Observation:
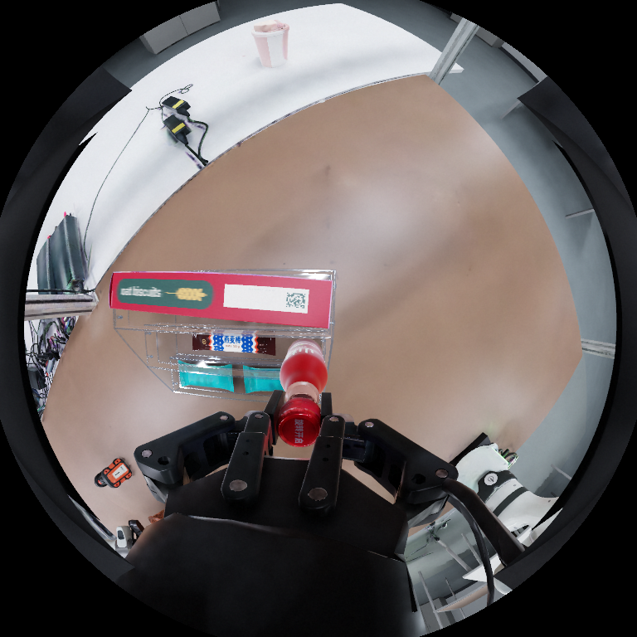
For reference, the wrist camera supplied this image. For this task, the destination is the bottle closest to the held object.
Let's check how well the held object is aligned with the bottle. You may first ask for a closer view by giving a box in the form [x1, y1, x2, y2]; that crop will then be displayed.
[240, 350, 340, 450]
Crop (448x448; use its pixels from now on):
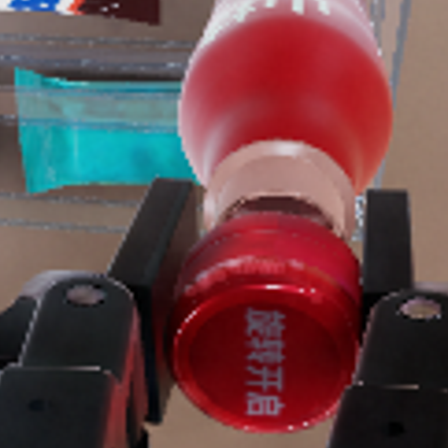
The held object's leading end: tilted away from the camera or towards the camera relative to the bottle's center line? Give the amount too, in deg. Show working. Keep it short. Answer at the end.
Leading end at [273, 292]
10 mm back along its center line: [269, 327]
If it were straight, that would be at [271, 325]
The difference has a component of 2.9 px away from the camera
At about 5.99 px/mm, that's 2.9 / 5.99 = 0.5 mm
Its rear end leans asin(0.5 / 10) = 3° that way, so its leading end points towards the camera
Answer: Towards, 3 deg
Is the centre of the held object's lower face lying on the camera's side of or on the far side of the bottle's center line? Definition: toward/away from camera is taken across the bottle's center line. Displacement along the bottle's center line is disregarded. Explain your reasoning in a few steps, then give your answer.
Leading end at [273, 292], bottle at [277, 252]
Gap along the axis ≈ 23.0 mm
Pushed straight on, it lands at [278, 229]
Its miss has a component of 23.1 px towards the camera
Scale that way ≈ 5.2 px/mm
Offset = 23.1 / 5.2 = 4.4 mm
Answer: Camera's side
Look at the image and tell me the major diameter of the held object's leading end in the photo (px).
189 px
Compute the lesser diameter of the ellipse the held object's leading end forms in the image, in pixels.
157 px
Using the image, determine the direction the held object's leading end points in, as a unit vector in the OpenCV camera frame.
[-0.01, -0.12, 0.99]
